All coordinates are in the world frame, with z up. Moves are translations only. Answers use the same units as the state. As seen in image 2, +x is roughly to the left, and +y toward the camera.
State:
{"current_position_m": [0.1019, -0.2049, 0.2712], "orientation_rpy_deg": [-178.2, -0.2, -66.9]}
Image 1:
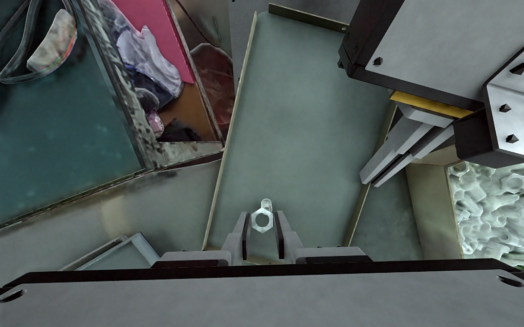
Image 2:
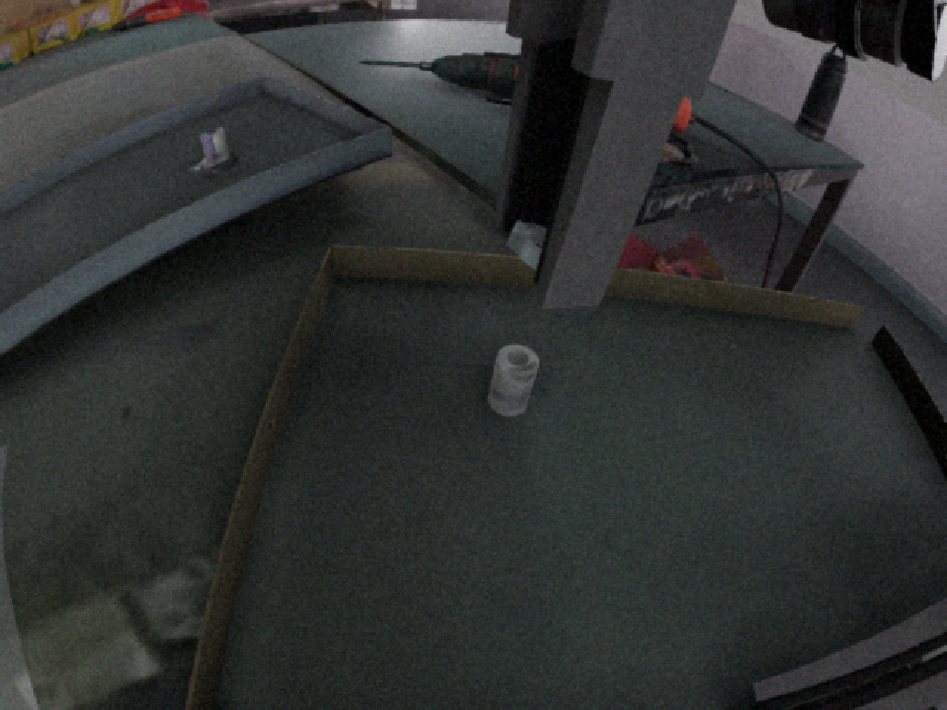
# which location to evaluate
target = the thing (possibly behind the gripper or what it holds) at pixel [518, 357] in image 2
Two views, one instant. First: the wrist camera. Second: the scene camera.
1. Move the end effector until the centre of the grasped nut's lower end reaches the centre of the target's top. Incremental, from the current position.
[0.0005, 0.0048, -0.0280]
